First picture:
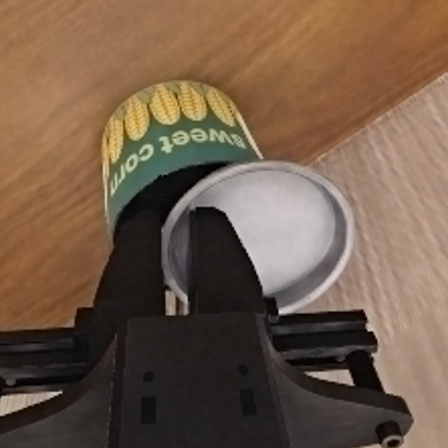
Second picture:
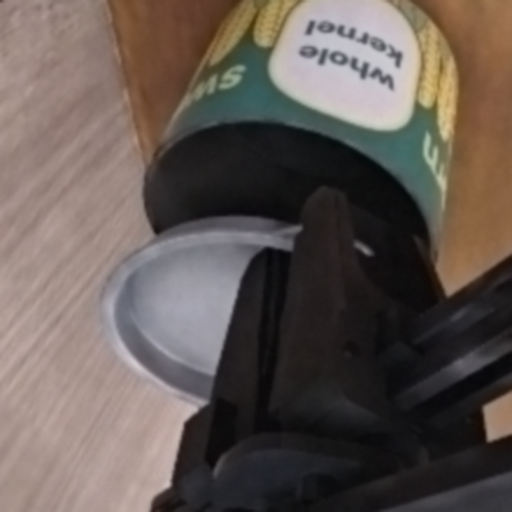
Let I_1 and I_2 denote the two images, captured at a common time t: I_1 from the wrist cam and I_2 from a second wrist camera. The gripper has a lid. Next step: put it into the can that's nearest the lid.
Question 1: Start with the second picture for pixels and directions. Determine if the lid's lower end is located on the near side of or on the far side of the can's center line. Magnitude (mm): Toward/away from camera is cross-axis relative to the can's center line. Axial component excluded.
far side, 18.1 mm

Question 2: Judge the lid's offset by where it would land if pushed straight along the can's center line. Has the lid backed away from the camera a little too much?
Yes

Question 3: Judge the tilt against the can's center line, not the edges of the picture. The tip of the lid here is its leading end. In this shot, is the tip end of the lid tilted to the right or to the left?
It's tilted to the left.

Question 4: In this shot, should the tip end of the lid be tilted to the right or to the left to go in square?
It should be tilted to the right.

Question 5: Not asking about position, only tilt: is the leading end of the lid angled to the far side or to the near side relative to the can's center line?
far side

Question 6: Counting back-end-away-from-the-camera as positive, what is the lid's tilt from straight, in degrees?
-5 degrees

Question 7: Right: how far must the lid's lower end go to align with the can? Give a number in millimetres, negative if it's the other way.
1.4

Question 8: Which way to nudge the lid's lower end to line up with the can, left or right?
right
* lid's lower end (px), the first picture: x=254, y=230
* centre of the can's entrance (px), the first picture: x=199, y=229
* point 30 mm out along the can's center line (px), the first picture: x=221, y=302
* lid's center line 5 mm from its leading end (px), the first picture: x=257, y=240
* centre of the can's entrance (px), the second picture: x=282, y=231
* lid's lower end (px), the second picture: x=251, y=306
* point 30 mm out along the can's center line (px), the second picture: x=245, y=346
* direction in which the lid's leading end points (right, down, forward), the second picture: [0.16, -0.66, 0.74]
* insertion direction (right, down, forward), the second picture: [0.32, -0.68, 0.66]
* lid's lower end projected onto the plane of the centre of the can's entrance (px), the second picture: x=261, y=275
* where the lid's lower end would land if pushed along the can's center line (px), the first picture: x=246, y=211
